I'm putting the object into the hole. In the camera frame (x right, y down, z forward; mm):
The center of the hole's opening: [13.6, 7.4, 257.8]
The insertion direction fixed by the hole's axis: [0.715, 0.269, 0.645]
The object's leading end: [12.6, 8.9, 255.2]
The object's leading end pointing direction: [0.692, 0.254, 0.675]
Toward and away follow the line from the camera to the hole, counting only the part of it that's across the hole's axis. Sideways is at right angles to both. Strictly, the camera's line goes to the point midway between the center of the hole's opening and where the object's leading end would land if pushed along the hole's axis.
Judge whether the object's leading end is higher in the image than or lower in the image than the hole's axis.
lower

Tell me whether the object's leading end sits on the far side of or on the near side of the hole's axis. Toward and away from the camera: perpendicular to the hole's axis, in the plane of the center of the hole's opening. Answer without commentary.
near side

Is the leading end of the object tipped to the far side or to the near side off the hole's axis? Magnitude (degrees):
far side, 2°

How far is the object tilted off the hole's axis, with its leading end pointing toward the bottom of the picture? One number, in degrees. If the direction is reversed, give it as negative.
0
